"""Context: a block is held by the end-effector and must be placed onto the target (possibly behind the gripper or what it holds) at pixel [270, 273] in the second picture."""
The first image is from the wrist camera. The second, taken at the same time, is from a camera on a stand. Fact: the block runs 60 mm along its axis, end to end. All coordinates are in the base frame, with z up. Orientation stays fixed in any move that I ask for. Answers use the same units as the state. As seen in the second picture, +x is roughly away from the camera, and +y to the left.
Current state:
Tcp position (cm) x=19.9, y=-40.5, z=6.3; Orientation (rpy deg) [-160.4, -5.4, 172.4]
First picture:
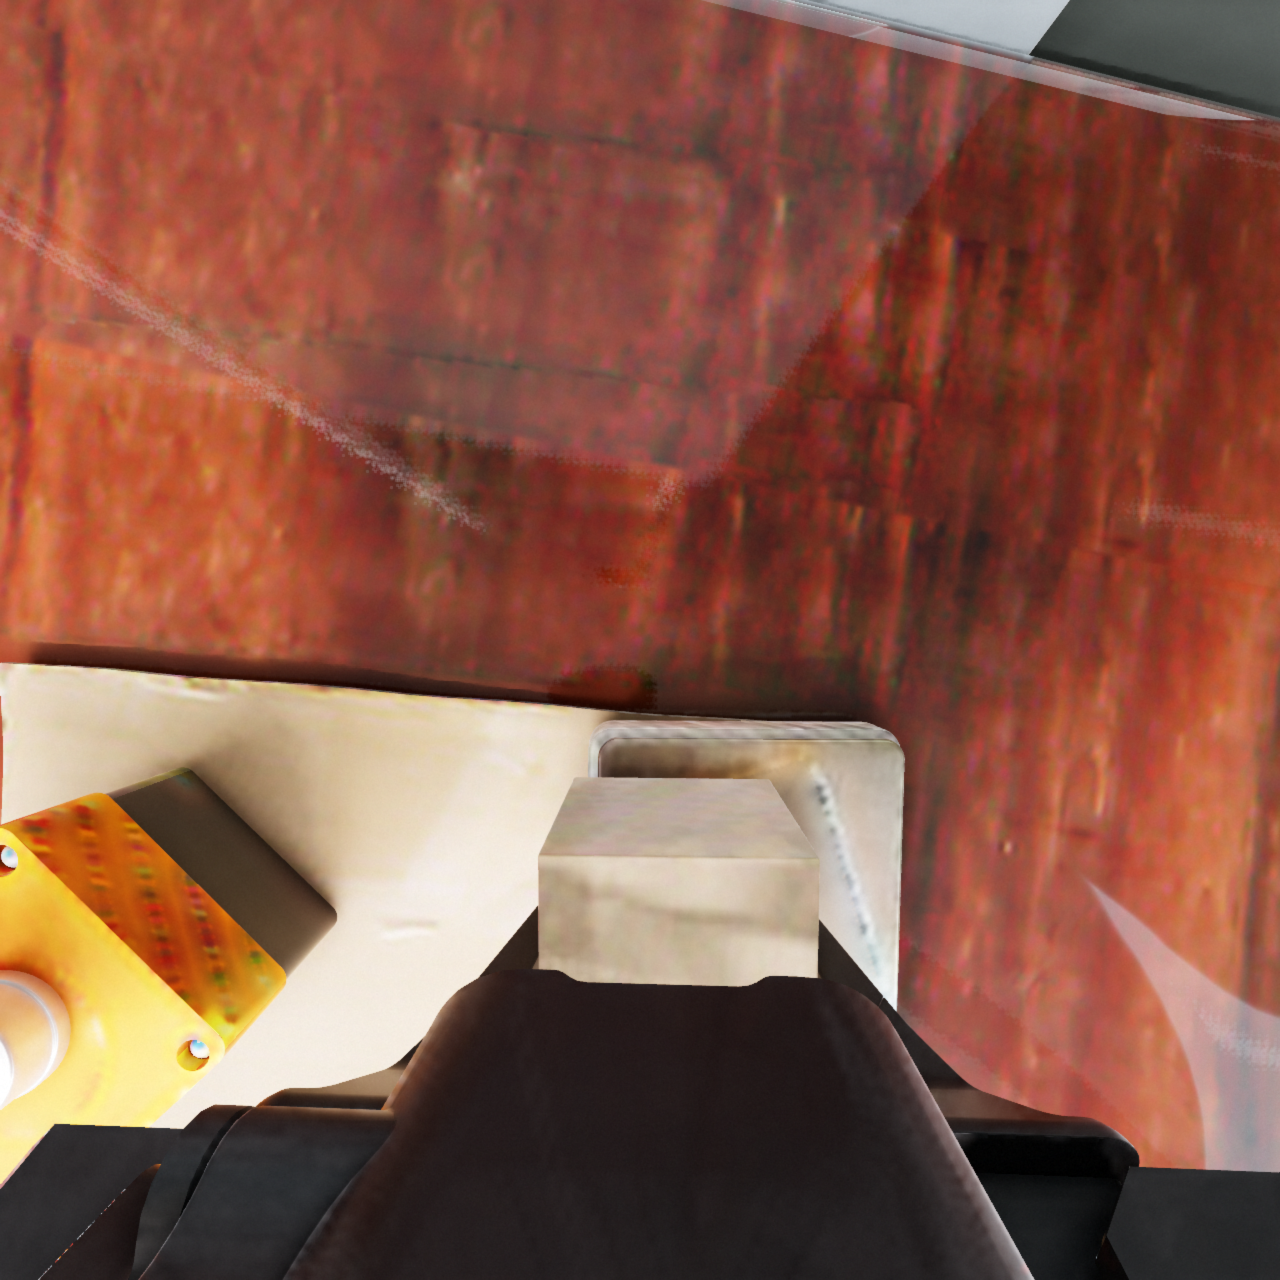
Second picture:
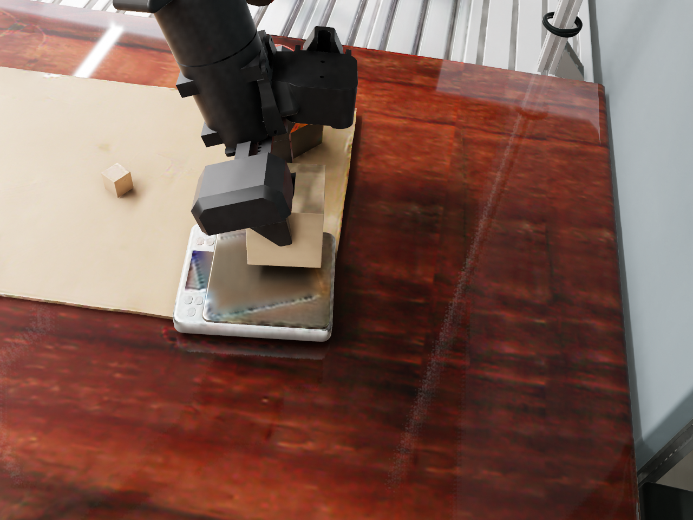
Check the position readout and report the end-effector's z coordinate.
6.3

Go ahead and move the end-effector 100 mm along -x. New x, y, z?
x=9.9, y=-40.5, z=6.3

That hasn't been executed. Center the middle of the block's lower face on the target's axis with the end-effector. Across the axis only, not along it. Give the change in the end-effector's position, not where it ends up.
x=-2.6, y=1.4, z=0.0
